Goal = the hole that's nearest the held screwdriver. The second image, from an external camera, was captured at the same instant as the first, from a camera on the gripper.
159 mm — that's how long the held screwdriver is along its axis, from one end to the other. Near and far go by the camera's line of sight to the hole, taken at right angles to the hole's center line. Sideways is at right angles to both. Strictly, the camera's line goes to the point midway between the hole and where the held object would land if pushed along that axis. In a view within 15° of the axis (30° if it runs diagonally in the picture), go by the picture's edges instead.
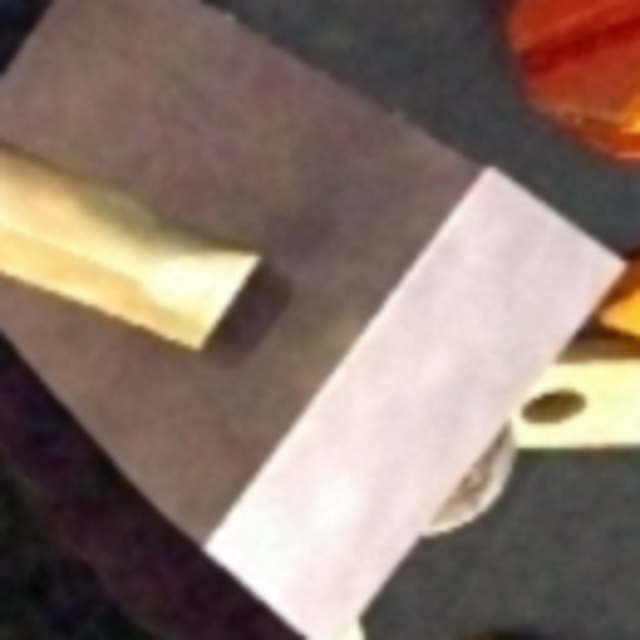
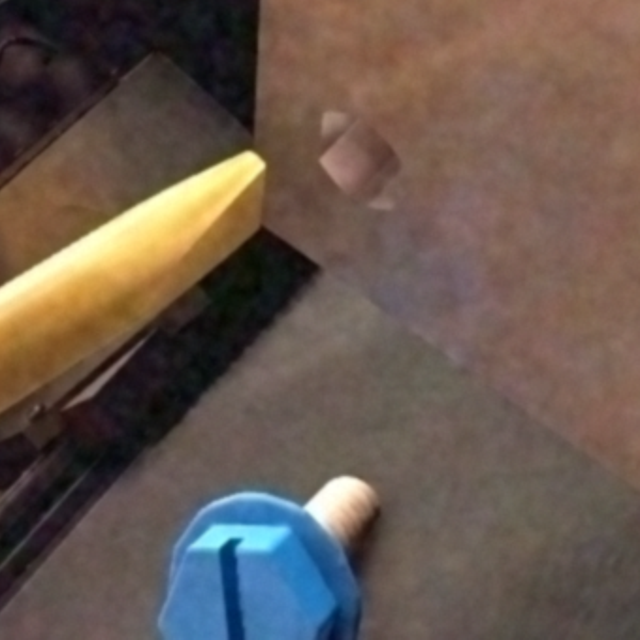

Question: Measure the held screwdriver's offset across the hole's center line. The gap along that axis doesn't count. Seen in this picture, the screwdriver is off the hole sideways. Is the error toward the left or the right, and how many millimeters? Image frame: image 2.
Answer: Toward the left, 7 mm

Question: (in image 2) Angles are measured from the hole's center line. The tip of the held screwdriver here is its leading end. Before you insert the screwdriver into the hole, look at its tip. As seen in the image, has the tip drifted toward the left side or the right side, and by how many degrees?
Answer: The right side, 12 degrees

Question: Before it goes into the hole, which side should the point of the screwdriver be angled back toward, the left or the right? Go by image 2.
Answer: It should be angled back toward the left.

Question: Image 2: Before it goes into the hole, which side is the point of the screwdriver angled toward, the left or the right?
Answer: It's angled toward the right.

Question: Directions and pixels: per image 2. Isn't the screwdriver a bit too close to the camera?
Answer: No
